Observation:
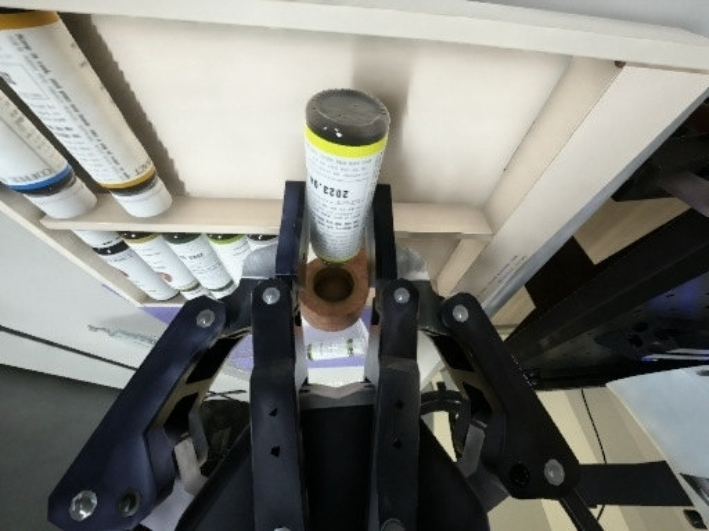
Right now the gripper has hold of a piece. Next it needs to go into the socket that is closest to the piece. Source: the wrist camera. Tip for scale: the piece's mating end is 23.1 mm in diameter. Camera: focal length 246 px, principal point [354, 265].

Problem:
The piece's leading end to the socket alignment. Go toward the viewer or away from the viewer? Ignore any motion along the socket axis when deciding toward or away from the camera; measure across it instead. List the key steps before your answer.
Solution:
Leading end at [334, 254], socket at [333, 283]
Gap along the axis ≈ 34.0 mm
Pushed straight in, it lands at [332, 288]
Its miss has a component of 5.2 px toward the viewer
Scale that way ≈ 1.39 px/mm
Offset = 5.2 / 1.39 = 3.7 mm
Final answer: away

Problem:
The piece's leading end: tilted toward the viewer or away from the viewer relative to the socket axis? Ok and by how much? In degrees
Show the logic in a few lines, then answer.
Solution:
Leading end at [334, 254]
50 mm back along its center line: [342, 169]
If it were straight, that would be at [341, 163]
The difference has a component of 6.1 px toward the viewer
At about 1.71 px/mm, that's 6.1 / 1.71 = 3.6 mm
Its rear end leans asin(3.6 / 50) = 4° that way, so its leading end points away from the viewer
Final answer: away, 4°

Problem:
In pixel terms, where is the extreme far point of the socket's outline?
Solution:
[334, 266]

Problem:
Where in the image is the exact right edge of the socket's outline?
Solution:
[354, 284]

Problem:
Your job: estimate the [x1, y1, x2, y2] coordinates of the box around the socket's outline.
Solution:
[312, 266, 354, 302]

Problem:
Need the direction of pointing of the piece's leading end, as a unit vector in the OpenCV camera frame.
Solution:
[-0.12, 0.52, 0.84]

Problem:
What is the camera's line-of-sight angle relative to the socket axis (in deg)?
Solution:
32°
